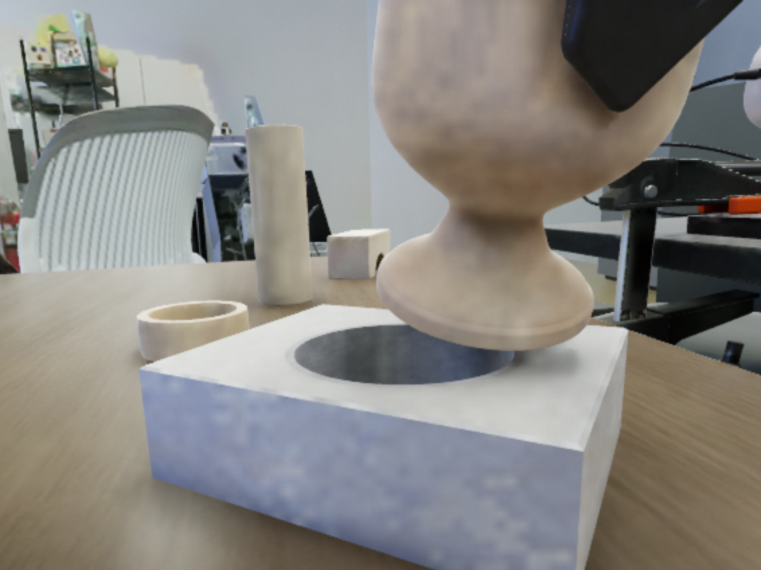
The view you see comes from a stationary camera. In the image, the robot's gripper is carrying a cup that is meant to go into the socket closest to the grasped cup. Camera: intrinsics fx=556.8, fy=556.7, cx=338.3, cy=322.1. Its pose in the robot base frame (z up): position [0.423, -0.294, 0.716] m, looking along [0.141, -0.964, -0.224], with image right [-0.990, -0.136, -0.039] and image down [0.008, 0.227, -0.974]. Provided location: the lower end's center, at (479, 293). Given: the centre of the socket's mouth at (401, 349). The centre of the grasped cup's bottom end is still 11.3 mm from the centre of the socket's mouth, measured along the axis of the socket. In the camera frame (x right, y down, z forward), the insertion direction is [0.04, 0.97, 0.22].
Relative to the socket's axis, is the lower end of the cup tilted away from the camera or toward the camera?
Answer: Away
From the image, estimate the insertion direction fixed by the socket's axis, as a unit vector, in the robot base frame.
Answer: [0.00, 0.00, -1.00]
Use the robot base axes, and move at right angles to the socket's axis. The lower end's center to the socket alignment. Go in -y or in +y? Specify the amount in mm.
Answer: +y, 0.6 mm
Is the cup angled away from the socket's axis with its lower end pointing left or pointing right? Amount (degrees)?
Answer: Left, 7.1 deg
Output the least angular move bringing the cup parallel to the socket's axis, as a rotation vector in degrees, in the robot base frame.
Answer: [18, 7, 0]
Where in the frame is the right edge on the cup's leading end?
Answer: (587, 304)
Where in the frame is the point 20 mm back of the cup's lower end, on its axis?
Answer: (497, 196)
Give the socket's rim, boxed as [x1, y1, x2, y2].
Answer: [294, 324, 514, 384]
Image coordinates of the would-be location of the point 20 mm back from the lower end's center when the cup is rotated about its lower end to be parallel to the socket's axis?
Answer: (481, 190)
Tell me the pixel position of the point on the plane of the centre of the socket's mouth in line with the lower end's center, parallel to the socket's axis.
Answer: (478, 348)
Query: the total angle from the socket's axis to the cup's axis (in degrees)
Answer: 19.1 deg
